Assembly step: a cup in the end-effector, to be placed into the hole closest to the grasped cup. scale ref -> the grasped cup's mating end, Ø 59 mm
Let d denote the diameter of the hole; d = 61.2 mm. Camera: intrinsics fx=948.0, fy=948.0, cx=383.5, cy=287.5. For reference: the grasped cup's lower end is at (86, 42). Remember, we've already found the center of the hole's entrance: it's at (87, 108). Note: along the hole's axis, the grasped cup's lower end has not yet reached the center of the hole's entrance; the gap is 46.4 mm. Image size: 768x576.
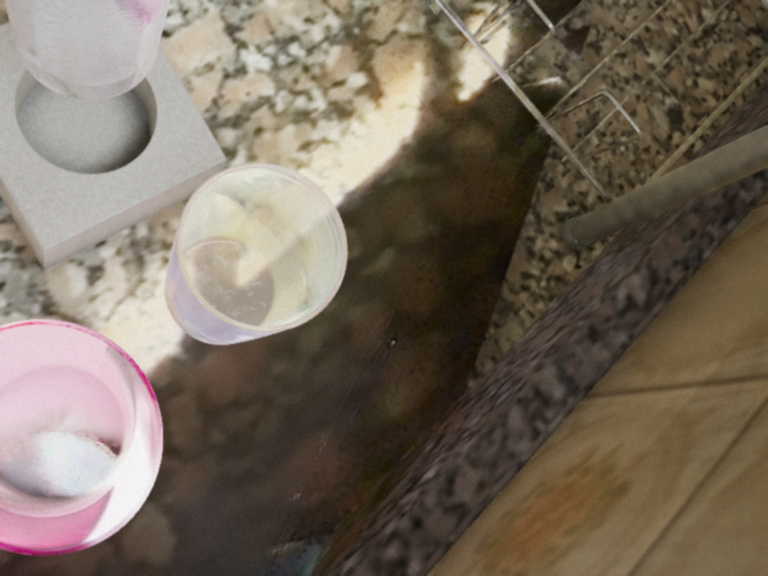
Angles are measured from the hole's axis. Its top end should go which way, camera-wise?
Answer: Toward the camera.
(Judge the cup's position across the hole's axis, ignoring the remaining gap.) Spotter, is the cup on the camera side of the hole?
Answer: No
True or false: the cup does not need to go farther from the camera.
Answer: True
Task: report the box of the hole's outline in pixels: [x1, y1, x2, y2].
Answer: [14, 43, 157, 174]
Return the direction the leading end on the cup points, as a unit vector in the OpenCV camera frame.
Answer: [-0.29, 0.33, 0.90]
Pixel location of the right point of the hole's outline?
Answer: (157, 117)
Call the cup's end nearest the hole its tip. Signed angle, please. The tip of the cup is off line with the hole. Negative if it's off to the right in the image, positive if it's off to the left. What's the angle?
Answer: -2.1°
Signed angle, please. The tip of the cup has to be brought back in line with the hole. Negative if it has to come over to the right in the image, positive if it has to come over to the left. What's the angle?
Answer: 2.1°
